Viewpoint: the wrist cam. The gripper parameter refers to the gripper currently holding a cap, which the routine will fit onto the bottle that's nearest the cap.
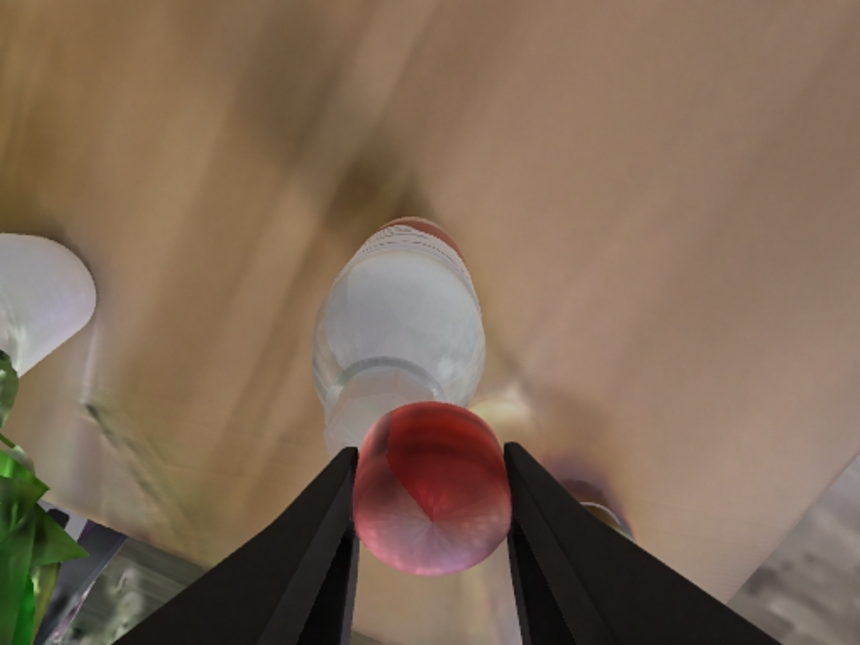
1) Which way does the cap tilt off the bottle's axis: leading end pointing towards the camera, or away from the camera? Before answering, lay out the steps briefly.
Leading end at (431, 463)
10 mm back along its center line: (432, 495)
If it were straight, that would be at (431, 489)
The difference has a component of 5.5 px away from the camera
At about 4.22 px/mm, that's 5.5 / 4.22 = 1.3 mm
Its tail end leans asin(1.3 / 10) = 7° that way, so its leading end points towards the camera
So: towards

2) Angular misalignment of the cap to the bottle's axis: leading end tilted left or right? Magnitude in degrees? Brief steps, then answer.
Leading end at (431, 463)
10 mm back along its center line: (432, 495)
If it were straight, that would be at (431, 489)
The difference has a component of 1.4 px right
At about 4.89 px/mm, that's 1.4 / 4.89 = 0.3 mm
Its tail end leans asin(0.3 / 10) = 2° that way, so its leading end points left
So: left, 2°

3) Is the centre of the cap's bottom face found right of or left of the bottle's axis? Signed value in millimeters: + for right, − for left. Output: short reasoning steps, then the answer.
Leading end at (431, 463), bottle at (381, 445)
Gap along the axis ≈ 4.4 mm
Pushed straight on, it lands at (431, 452)
Its miss has a component of 50.3 px right
Scale that way ≈ 4.35 px/mm
Offset = 50.3 / 4.35 = 11.6 mm
So: 11.6

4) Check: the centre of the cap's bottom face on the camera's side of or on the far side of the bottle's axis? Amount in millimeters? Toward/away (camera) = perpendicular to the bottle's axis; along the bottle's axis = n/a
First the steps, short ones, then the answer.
Leading end at (431, 463), bottle at (381, 445)
Gap along the axis ≈ 4.4 mm
Pushed straight on, it lands at (431, 452)
Its miss has a component of 3.8 px away from the camera
Scale that way ≈ 3.85 px/mm
Offset = 3.8 / 3.85 = 1.0 mm
So: far side, 1.0 mm
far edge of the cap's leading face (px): (425, 518)
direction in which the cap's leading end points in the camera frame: [-0.02, -0.42, 0.91]
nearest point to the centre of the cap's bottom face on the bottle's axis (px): (379, 455)
